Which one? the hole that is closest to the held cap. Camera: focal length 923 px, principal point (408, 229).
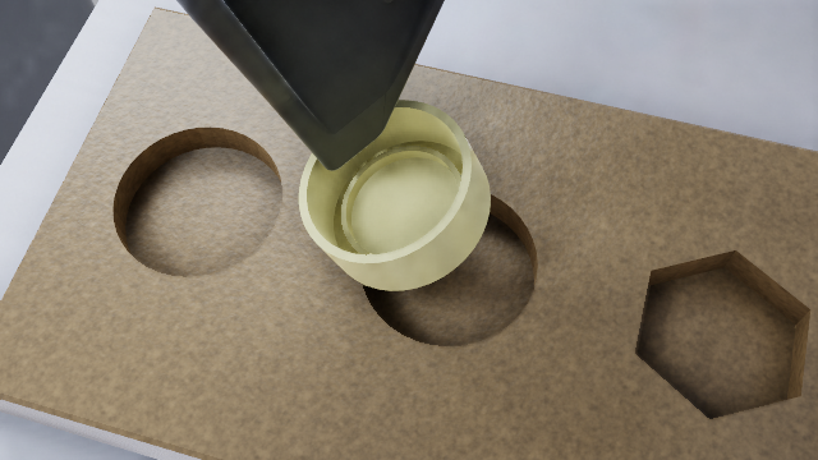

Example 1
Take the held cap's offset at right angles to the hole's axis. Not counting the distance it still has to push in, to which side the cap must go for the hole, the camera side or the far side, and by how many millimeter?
To the camera side, 6 mm.

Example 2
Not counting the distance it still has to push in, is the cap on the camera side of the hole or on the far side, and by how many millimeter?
On the far side, 6 mm.

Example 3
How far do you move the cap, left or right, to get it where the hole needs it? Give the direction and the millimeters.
7 mm right

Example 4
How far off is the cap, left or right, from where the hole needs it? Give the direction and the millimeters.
7 mm left

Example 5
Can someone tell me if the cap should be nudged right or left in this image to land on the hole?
It should be nudged right.

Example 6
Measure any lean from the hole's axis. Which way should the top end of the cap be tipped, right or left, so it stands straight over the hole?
It should be tipped right.

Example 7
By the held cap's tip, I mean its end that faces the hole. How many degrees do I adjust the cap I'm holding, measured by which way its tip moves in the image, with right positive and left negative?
-17°

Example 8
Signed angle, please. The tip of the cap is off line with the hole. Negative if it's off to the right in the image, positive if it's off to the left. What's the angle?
-17°
